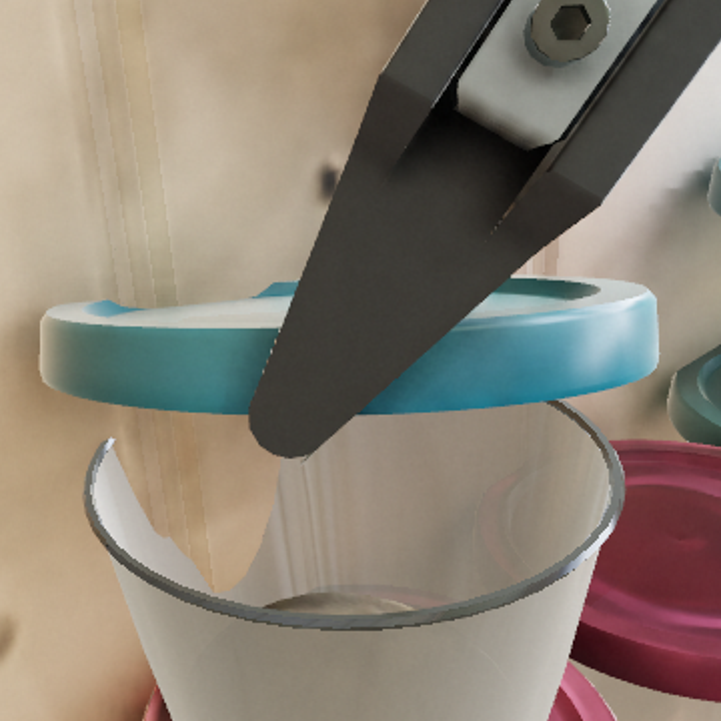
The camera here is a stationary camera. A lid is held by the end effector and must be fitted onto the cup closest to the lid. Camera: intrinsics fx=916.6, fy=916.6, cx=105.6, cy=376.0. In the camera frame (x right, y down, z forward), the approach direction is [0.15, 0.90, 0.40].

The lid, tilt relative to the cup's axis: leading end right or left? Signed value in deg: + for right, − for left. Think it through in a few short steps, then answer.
Leading end at (325, 357)
10 mm back along its center line: (324, 287)
If it were straight, that would be at (322, 291)
The difference has a component of 2.5 px right
At about 7.38 px/mm, that's 2.5 / 7.38 = 0.3 mm
Its back end leans asin(0.3 / 10) = 2° that way, so its leading end points left
=> -2

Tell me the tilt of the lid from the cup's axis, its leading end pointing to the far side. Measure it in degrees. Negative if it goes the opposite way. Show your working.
If it were straight, the lid would be seen about 66° from end-on
It's seen about 82° from end-on
Its back end leans 82 - 66 = 16° to the far side, so its leading end points to the near side
=> -16

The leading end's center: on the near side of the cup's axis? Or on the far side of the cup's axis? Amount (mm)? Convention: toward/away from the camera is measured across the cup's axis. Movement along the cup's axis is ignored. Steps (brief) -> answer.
Leading end at (325, 357), cup at (333, 453)
Gap along the axis ≈ 16.0 mm
Pushed straight on, it lands at (331, 455)
Its miss has a component of 1.7 px to the near side
Scale that way ≈ 3.35 px/mm
Offset = 1.7 / 3.35 = 0.5 mm
=> 0.5 mm to the near side

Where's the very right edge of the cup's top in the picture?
(616, 443)

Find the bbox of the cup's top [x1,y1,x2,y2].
[82, 350, 626, 623]

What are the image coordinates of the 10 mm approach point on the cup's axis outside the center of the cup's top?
(330, 393)

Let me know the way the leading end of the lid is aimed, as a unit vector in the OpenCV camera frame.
[0.06, 0.99, 0.16]
